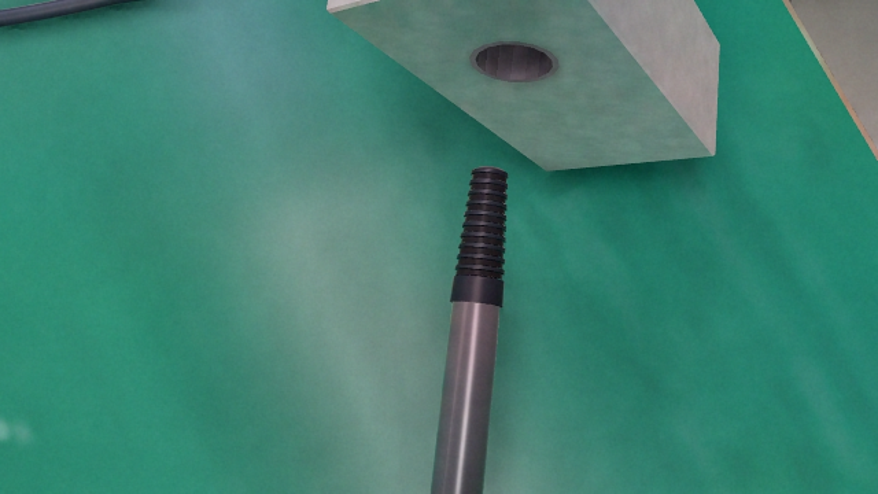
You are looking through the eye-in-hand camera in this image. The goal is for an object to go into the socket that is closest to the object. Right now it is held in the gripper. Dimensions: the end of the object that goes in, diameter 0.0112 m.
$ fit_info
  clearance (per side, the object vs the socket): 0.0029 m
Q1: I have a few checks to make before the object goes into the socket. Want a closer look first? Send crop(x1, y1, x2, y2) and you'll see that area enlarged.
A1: crop(320, 0, 730, 410)
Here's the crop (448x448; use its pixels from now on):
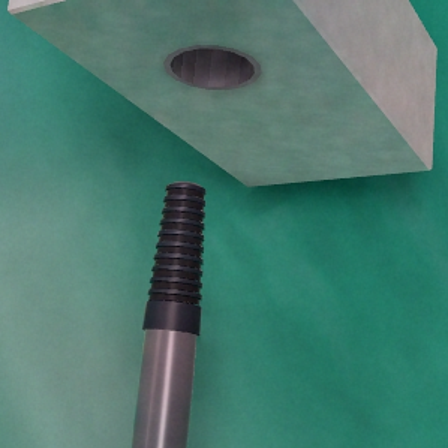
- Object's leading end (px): (186, 185)
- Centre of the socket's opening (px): (212, 68)
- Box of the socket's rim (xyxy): [170, 48, 254, 87]
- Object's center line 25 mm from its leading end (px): (174, 303)
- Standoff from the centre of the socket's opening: 22.6 mm
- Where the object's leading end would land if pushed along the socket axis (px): (196, 85)
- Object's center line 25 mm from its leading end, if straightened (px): (173, 301)
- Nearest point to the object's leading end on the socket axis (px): (201, 172)
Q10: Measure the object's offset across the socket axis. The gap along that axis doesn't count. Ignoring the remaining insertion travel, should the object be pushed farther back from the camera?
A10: No.
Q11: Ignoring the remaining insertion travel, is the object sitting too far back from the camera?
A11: Yes.
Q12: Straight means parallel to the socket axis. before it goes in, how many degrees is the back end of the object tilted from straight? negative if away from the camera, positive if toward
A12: -5°
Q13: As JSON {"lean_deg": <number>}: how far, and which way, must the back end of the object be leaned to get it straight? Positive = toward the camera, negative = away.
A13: {"lean_deg": 5}
